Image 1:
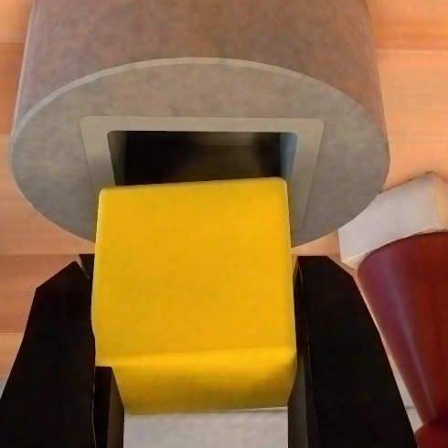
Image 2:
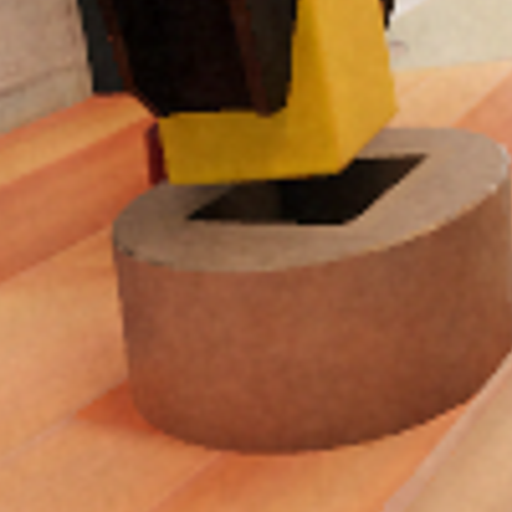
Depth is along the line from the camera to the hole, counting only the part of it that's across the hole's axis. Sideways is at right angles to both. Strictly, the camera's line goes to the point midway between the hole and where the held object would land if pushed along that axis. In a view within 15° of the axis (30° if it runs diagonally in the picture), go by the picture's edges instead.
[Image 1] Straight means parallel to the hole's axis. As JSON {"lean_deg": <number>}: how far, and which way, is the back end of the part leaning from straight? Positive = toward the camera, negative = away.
{"lean_deg": -1.5}
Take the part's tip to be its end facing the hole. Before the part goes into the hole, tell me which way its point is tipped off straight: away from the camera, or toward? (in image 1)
Toward
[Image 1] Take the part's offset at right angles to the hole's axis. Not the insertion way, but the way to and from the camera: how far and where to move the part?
3.0 mm closer to the camera
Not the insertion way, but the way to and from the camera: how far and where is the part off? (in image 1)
3.0 mm too far from the camera
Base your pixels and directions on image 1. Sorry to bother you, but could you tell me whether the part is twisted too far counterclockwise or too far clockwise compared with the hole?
Counterclockwise
